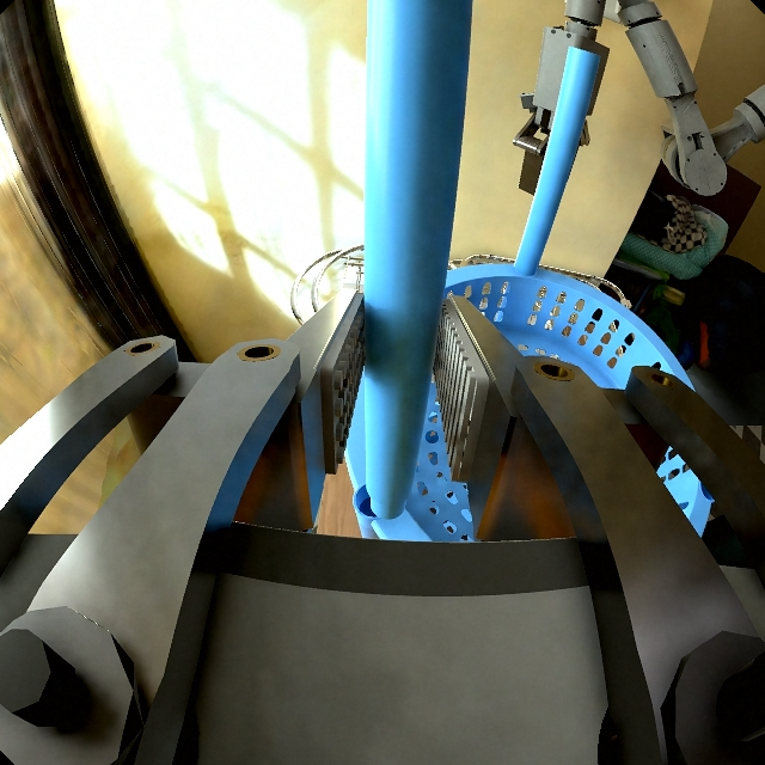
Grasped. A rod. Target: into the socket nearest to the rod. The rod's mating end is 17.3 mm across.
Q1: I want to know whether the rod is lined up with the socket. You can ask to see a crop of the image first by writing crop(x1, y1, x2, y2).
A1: crop(300, 460, 430, 590)
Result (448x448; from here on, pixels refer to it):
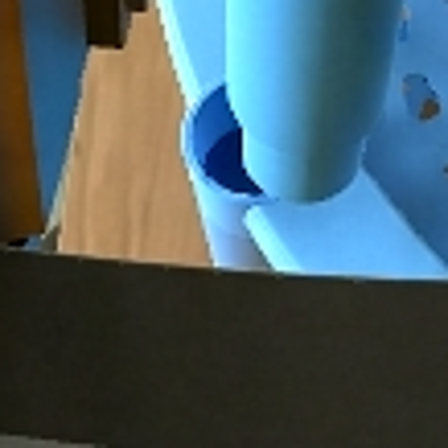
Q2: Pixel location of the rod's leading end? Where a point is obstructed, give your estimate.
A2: (302, 153)
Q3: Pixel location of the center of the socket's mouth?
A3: (254, 135)
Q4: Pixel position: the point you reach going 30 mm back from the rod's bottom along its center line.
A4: (311, 39)
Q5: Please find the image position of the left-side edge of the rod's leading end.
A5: (242, 151)
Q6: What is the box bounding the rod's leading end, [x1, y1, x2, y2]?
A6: [242, 102, 361, 206]
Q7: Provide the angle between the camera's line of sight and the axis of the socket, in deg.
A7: 16.0°
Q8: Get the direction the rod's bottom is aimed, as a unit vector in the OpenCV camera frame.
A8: [-0.03, 0.74, 0.67]
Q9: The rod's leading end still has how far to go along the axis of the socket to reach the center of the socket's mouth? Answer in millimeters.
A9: 14.3 mm
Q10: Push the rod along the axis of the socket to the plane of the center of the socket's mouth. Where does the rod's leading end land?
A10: (300, 177)
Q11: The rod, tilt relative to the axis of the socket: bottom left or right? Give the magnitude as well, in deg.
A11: left, 0.8°
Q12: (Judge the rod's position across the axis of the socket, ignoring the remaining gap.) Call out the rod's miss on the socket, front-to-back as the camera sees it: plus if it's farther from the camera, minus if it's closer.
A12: -6.7 mm
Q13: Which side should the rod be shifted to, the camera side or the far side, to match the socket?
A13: The far side, 6.7 mm.
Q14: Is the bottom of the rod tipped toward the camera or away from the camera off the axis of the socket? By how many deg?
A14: toward, 13.3°
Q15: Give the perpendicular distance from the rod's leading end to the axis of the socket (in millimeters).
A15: 9.8 mm
